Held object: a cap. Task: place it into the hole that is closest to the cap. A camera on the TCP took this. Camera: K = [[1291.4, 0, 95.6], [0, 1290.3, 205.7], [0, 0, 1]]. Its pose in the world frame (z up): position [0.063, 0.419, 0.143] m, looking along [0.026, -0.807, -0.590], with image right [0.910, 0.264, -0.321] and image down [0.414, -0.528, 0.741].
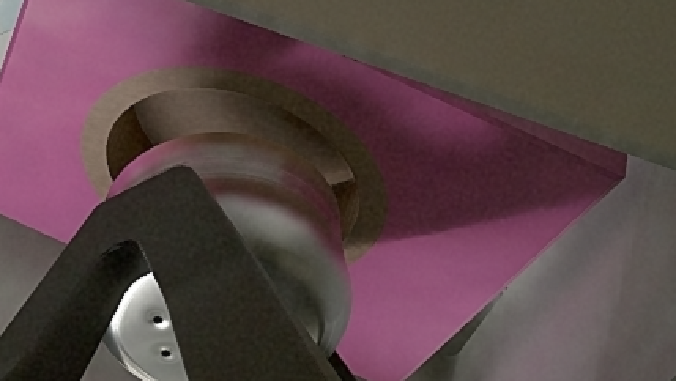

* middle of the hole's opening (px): [229, 182]
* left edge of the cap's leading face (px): [104, 202]
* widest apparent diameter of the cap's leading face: 238 px
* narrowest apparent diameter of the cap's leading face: 180 px
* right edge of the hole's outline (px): [353, 226]
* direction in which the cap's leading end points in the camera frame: [0.08, -0.64, 0.77]
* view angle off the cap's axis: 40°
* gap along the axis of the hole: 6.7 mm
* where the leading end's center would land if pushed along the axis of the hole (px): [232, 191]
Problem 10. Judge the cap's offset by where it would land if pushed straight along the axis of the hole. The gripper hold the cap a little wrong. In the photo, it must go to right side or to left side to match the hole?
Left side
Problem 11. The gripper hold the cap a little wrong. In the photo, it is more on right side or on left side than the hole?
Right side
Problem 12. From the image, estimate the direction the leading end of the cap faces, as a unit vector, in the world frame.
[-0.17, -0.26, -0.95]
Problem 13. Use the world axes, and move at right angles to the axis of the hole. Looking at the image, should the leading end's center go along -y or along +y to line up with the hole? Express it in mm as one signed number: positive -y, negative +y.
-1.5
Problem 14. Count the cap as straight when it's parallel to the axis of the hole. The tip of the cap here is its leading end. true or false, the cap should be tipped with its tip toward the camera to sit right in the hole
true
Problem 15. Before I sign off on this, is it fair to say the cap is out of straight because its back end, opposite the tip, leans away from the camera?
No
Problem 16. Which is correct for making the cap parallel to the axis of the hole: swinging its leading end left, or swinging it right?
right
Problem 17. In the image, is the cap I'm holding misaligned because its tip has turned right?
No
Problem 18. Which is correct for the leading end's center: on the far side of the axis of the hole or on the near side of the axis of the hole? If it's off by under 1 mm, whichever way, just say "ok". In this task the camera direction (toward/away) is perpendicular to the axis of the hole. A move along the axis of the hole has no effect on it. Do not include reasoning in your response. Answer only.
far side
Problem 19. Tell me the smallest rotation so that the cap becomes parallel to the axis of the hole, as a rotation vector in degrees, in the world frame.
[15, -10, 0]
